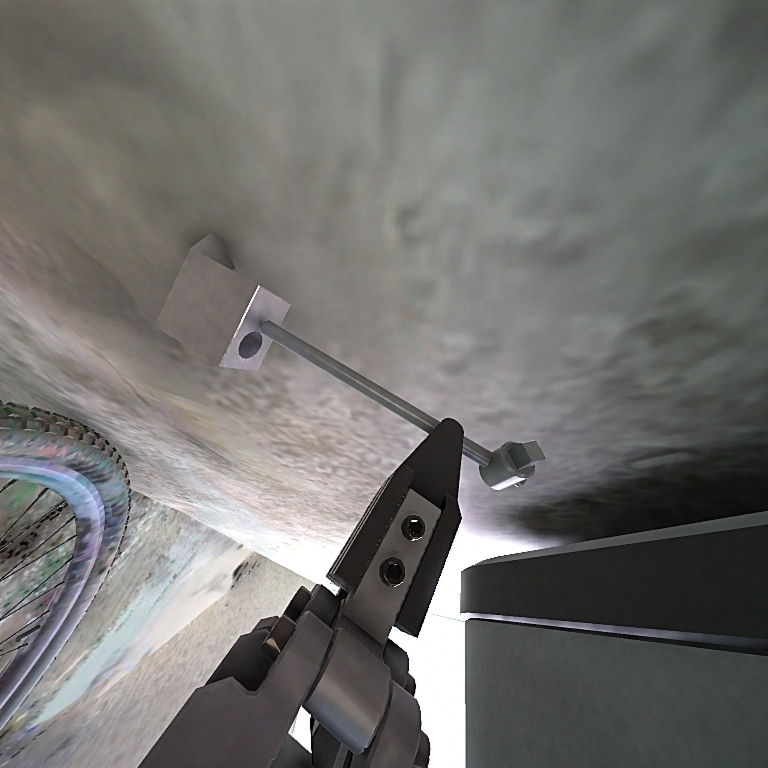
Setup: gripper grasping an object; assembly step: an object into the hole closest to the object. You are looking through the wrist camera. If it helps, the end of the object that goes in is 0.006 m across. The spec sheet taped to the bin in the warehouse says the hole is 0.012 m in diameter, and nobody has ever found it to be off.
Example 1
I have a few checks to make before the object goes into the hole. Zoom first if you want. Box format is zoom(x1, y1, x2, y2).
zoom(220, 270, 330, 380)
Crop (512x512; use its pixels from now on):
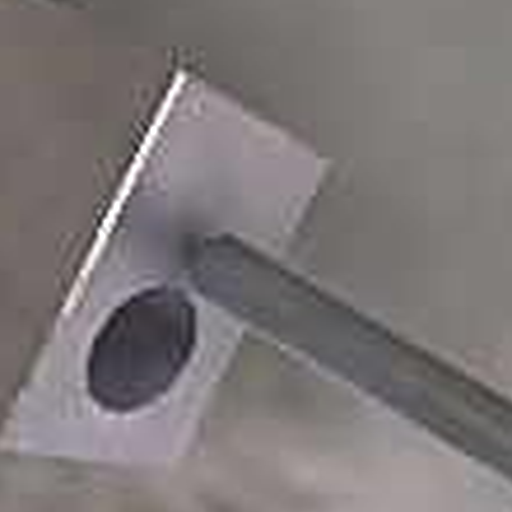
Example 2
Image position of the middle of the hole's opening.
(144, 350)
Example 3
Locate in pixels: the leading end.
(204, 259)
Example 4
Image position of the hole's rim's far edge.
(183, 370)
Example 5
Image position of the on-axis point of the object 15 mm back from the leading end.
(348, 345)
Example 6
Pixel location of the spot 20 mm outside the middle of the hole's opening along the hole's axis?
(331, 461)
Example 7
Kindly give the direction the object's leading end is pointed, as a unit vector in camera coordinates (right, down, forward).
[-0.85, -0.50, 0.12]
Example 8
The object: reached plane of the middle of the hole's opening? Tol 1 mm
Yes
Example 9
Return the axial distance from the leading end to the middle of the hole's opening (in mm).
0.4 mm
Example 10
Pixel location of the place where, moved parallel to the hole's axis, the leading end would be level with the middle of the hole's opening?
(200, 256)
